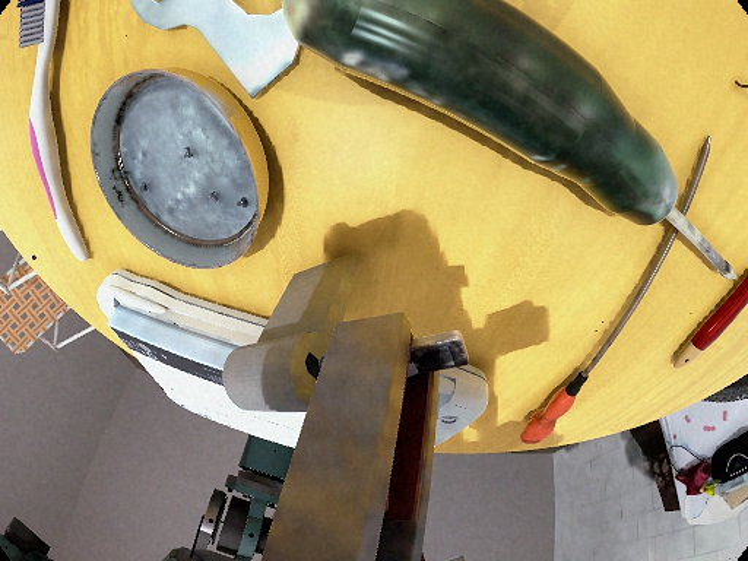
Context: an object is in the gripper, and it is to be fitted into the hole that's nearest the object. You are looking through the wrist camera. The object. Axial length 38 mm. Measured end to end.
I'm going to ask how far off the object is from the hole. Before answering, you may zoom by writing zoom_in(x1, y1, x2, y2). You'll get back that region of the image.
zoom_in(190, 220, 470, 500)
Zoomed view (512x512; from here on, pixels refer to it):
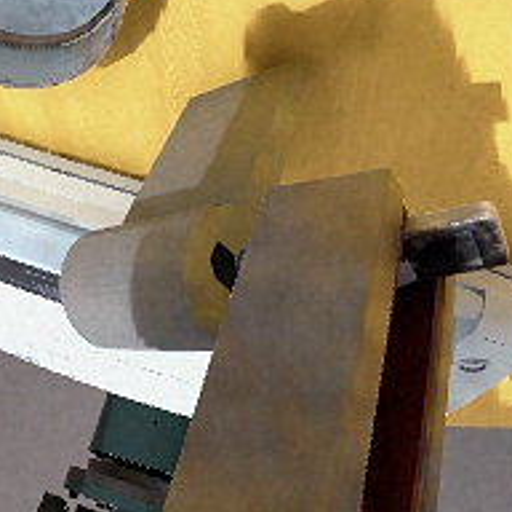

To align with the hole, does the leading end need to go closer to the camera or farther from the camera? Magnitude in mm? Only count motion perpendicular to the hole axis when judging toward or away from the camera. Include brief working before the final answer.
Leading end at [252, 276], hole at [236, 276]
Gap along the axis ≈ 6.7 mm
Pushed straight in, it lands at [219, 280]
Its miss has a component of 17.5 px closer to the camera
Scale that way ≈ 4.06 px/mm
Offset = 17.5 / 4.06 = 4.3 mm
Answer: 4.3 mm farther

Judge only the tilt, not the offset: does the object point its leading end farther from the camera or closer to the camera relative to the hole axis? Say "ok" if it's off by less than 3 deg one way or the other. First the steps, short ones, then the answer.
Leading end at [252, 276]
30 mm back along its center line: [447, 246]
If it were straight, that would be at [441, 248]
The difference has a component of 7.0 px farther from the camera
At about 2.59 px/mm, that's 7.0 / 2.59 = 2.7 mm
Its tail end leans asin(2.7 / 30) = 5° that way, so its leading end points closer to the camera
Answer: closer
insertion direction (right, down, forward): [-0.86, 0.25, 0.45]
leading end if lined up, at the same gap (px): [269, 272]
